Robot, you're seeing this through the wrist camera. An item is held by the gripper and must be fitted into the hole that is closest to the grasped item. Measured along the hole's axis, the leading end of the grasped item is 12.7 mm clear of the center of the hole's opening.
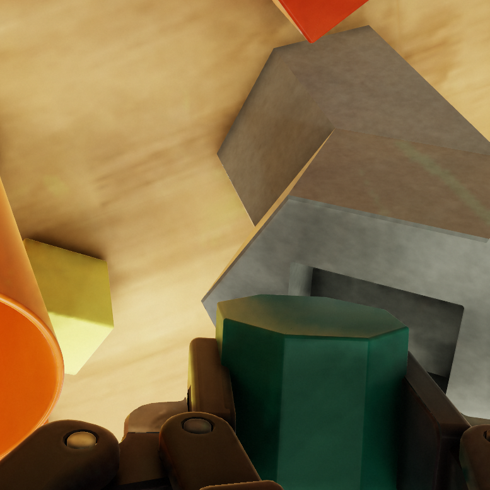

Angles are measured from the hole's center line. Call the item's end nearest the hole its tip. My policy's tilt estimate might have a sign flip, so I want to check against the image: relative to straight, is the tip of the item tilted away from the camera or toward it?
The tip is tilted away from the camera.
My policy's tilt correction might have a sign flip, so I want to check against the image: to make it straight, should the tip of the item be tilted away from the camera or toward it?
The tip should be tilted toward the camera.
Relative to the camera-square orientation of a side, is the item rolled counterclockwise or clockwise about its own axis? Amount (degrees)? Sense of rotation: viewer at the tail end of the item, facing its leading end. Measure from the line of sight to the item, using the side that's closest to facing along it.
31.1 degrees clockwise
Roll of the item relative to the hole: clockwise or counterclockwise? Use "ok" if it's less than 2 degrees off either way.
counterclockwise
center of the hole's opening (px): (364, 350)
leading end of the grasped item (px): (350, 385)
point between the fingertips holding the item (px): (296, 382)
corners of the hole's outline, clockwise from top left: (290, 261), (464, 306), (436, 438), (281, 387)
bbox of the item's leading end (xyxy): [312, 295, 393, 482]
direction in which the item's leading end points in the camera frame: [0.71, 0.01, 0.70]
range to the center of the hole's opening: 19.0 cm
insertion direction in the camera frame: [0.45, -0.42, 0.79]
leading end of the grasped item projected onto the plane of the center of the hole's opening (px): (364, 351)
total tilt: 29.6 degrees
